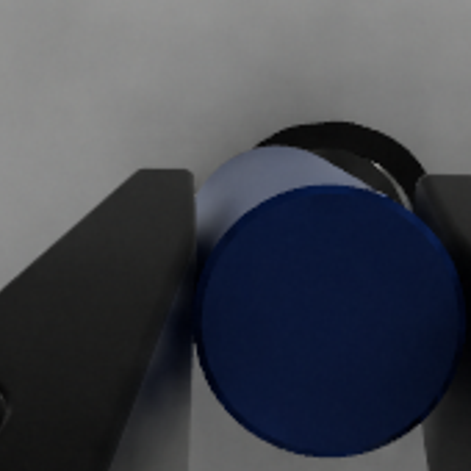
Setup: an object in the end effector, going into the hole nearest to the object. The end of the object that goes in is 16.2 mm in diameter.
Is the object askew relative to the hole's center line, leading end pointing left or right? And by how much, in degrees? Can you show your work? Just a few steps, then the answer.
Leading end at (276, 234)
30 mm back along its center line: (302, 275)
If it were straight, that would be at (288, 263)
The difference has a component of 14.0 px right
At about 14.0 px/mm, that's 14.0 / 14.0 = 1.0 mm
Its rear end leans asin(1.0 / 30) = 2° that way, so its leading end points left
Answer: 2° left

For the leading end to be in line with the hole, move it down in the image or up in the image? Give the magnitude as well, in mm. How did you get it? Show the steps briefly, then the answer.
Leading end at (276, 234), hole at (326, 239)
Gap along the axis ≈ 4.2 mm
Pushed straight in, it lands at (274, 231)
Its miss has a component of 8.6 px up in the image
Scale that way ≈ 10.73 px/mm
Offset = 8.6 / 10.73 = 0.8 mm
Answer: 0.8 mm down

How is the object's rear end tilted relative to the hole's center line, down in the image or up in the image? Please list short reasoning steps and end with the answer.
Leading end at (276, 234)
30 mm back along its center line: (302, 275)
If it were straight, that would be at (288, 263)
The difference has a component of 12.3 px down in the image
At about 14.04 px/mm, that's 12.3 / 14.04 = 0.9 mm
Its rear end leans asin(0.9 / 30) = 2° that way, so its leading end points up in the image
Answer: Down
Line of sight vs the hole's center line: 5°
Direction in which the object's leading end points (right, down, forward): [-0.01, 0.01, 1.00]
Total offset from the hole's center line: 4.9 mm
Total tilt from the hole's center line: 3°
